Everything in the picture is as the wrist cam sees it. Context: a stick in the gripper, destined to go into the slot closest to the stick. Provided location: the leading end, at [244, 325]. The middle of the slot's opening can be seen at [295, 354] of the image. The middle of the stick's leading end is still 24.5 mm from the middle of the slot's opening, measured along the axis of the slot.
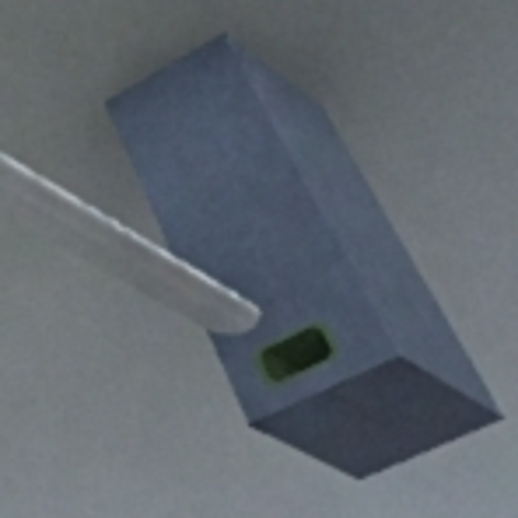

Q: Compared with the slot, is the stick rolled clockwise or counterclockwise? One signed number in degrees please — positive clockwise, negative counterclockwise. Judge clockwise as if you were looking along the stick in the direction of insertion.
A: 4
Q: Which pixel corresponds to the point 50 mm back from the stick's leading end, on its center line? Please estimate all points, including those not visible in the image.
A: [35, 202]
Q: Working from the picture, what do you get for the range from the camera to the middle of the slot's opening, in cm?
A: 25.6 cm
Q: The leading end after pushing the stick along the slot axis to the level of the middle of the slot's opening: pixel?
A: [328, 372]
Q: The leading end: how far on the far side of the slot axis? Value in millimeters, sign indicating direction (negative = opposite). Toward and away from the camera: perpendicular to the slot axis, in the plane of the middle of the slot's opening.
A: -5
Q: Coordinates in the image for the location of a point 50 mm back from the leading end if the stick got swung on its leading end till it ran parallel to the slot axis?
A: [36, 208]
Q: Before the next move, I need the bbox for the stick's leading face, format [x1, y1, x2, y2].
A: [224, 313, 265, 336]
